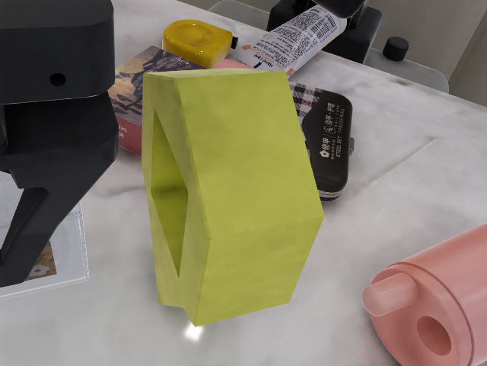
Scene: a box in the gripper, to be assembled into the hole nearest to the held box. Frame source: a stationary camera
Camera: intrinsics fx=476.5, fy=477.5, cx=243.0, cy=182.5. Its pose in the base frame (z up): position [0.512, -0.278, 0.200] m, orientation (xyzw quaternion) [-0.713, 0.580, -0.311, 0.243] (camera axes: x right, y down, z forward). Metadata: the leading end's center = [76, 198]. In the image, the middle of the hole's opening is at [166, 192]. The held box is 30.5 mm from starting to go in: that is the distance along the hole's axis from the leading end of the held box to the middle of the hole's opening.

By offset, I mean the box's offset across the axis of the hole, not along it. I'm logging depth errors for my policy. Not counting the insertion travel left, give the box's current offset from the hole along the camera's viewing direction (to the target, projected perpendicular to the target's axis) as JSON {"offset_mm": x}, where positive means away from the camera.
{"offset_mm": 7}

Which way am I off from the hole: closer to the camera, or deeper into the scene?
Deeper into the scene.

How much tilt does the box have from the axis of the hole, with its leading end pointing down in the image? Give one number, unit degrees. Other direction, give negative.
-1

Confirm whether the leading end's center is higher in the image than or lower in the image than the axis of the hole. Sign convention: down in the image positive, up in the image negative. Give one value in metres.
-0.003

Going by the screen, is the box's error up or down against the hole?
The error is up on the screen.

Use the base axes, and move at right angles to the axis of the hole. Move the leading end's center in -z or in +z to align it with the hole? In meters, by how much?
+z, 0.003 m

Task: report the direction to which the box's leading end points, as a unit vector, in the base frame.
[0.49, -0.87, 0.01]

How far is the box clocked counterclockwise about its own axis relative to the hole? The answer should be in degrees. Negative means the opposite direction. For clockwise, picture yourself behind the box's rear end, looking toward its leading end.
-7

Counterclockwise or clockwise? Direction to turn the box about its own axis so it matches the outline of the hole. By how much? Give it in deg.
Counterclockwise, 7 degrees

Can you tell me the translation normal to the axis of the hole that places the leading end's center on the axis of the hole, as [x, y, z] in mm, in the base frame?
[-5.7, -3.1, 3.0]

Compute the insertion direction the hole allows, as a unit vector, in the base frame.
[0.48, -0.88, 0.00]
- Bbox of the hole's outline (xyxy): [150, 105, 188, 279]
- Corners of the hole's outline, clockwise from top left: [153, 105], [188, 193], [179, 279], [150, 192]
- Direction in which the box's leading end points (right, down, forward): [0.92, -0.16, 0.37]
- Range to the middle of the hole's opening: 17.4 cm
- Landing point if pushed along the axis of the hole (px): [161, 186]
